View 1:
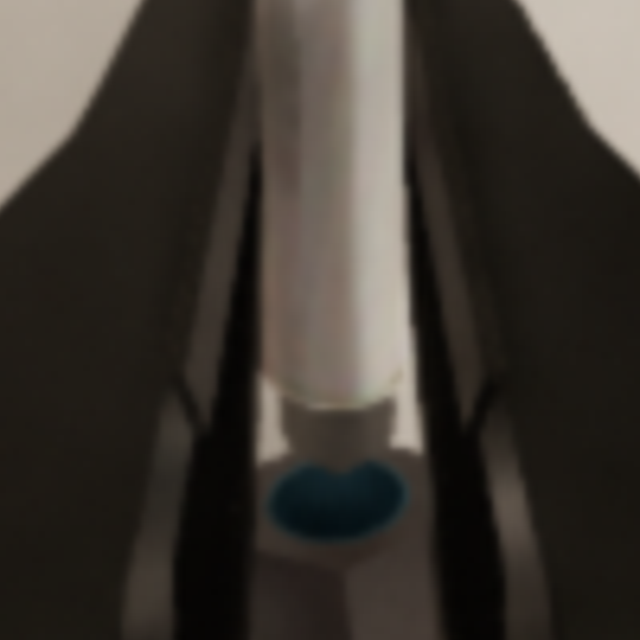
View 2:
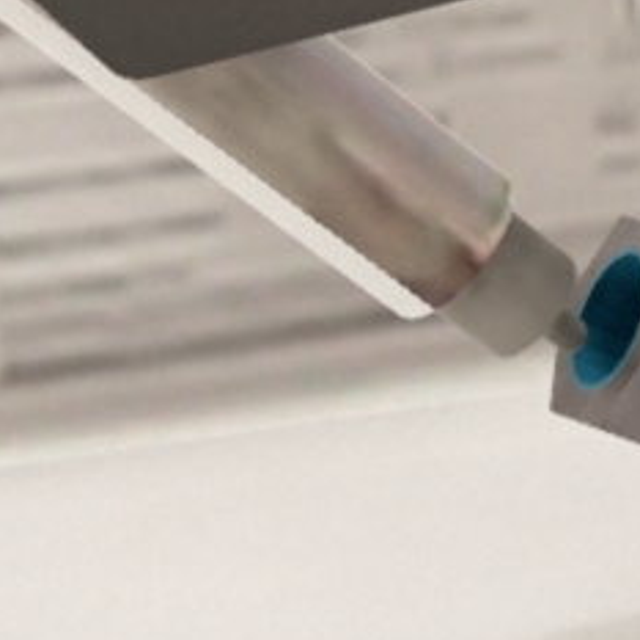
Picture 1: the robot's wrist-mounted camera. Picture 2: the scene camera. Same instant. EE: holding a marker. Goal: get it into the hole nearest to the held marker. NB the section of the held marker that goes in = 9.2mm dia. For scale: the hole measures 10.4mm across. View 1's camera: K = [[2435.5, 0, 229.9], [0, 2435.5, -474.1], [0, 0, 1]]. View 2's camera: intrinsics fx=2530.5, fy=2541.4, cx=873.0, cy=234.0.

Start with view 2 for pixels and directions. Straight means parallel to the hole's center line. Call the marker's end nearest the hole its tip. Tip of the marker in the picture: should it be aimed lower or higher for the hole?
higher
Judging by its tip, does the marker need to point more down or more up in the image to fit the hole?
up
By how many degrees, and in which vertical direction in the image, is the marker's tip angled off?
15° down
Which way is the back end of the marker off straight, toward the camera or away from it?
Toward the camera, by 3°.
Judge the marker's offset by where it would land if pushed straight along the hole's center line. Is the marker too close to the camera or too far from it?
Too far
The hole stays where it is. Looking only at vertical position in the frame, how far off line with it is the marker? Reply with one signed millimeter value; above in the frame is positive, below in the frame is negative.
-2.5 mm
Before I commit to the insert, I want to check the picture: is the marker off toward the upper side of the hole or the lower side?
It's off toward the lower side in the picture.
